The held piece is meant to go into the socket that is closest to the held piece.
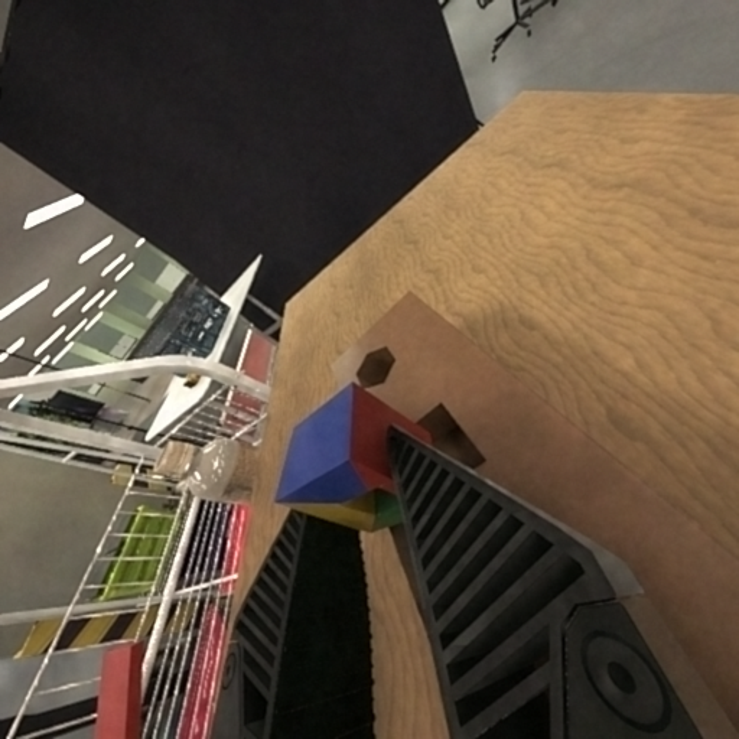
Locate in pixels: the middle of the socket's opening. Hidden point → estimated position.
(425, 455)
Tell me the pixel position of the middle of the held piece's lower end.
(401, 482)
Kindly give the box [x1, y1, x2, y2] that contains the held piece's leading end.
[369, 432, 447, 533]
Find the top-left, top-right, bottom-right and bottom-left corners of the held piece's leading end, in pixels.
(369, 465), (430, 432), (447, 506), (370, 533)
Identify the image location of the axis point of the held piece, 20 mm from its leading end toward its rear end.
(357, 460)
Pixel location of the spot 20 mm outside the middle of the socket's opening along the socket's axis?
(394, 438)
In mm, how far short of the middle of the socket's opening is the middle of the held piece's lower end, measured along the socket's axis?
5 mm
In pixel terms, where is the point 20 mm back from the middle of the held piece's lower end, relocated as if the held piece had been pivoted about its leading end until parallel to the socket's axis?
(364, 469)
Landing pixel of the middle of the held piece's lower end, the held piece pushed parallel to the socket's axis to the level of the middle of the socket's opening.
(408, 484)
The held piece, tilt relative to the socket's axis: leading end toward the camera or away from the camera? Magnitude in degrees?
12° toward
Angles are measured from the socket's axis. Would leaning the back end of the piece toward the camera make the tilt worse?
No
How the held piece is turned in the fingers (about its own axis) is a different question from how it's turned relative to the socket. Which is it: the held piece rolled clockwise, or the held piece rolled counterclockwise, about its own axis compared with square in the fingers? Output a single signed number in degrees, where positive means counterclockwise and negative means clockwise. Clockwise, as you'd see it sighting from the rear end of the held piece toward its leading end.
-1
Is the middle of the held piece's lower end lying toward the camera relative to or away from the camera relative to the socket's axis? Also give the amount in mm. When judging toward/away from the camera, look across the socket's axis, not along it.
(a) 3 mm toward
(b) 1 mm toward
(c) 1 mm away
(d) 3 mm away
d
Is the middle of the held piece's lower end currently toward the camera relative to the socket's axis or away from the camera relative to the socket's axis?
away
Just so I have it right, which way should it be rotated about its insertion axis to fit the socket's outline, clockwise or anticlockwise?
Anticlockwise
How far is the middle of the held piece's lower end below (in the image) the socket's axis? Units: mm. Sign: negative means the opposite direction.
11
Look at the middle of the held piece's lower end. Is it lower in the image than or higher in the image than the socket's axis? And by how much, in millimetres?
11 mm lower
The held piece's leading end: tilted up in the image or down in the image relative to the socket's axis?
down
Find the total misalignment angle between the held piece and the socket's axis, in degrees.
12
